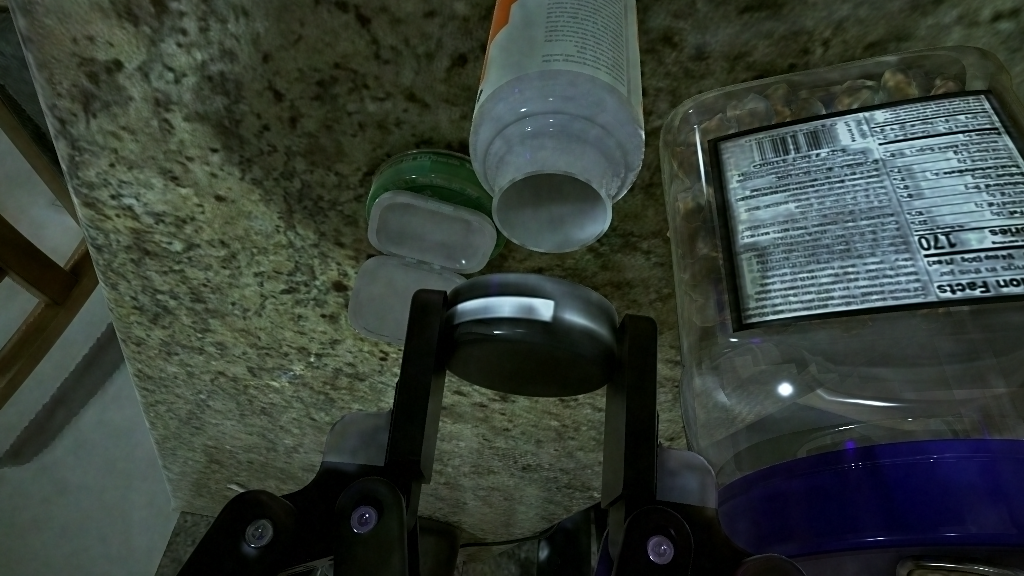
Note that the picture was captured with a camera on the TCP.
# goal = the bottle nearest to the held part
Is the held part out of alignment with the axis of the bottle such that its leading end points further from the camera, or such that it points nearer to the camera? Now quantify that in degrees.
nearer, 8.9 deg

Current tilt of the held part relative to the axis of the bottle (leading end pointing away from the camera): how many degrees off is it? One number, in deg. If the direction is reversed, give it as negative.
-8.9

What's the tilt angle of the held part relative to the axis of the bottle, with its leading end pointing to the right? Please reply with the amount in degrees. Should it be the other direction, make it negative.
1.6

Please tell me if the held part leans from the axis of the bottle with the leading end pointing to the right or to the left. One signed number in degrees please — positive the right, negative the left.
1.6

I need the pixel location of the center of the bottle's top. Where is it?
[551, 214]

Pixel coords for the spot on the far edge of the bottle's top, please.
[547, 253]

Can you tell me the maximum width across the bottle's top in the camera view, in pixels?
121 px

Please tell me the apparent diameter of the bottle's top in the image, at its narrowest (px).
83 px

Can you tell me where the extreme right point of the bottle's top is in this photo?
[611, 219]

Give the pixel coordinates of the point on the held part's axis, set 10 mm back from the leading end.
[526, 353]

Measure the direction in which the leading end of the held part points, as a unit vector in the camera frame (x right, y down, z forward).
[0.12, -0.88, 0.45]

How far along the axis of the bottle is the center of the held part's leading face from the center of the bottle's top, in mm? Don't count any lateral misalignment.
31 mm

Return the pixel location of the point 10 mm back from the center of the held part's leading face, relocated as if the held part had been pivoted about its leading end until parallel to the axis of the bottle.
[527, 350]

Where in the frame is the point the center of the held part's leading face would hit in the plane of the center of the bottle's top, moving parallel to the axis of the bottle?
[539, 215]
